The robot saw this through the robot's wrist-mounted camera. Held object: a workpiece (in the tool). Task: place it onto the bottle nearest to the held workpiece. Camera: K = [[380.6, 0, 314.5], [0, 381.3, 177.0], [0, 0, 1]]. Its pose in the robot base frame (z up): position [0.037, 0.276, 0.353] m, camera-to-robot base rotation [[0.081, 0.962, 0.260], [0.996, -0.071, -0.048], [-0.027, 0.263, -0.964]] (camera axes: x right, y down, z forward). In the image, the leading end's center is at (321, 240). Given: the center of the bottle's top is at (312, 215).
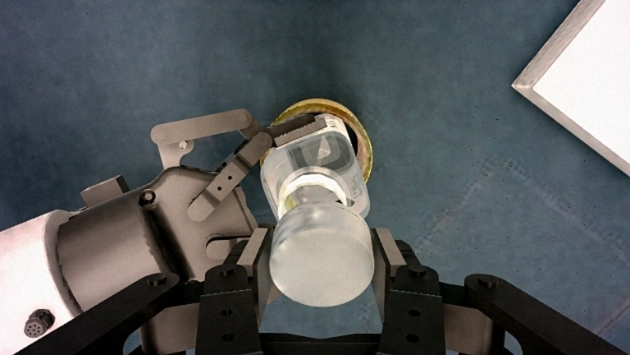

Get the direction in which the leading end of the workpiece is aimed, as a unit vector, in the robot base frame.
[-0.24, 0.02, -0.97]
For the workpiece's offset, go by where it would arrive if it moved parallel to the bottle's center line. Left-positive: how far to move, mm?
4.7 mm
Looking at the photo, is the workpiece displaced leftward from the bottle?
No
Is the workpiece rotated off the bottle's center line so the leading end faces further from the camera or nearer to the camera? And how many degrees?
14° nearer
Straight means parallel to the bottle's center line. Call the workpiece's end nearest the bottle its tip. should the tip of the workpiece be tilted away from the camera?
yes
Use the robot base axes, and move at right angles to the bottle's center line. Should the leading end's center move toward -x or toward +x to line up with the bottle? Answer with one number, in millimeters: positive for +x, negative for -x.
-0.6
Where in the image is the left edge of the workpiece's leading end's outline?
(273, 238)
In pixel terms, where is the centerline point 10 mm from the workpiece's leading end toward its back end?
(321, 256)
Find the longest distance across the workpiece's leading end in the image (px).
97
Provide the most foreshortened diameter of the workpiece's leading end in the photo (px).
77
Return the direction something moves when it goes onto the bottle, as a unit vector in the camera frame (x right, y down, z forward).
[0.03, -0.26, 0.96]
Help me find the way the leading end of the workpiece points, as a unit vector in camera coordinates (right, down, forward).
[0.02, -0.48, 0.87]
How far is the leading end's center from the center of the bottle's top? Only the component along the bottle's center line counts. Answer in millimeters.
29.0 mm
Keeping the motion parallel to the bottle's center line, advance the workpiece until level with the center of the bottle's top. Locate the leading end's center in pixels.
(322, 215)
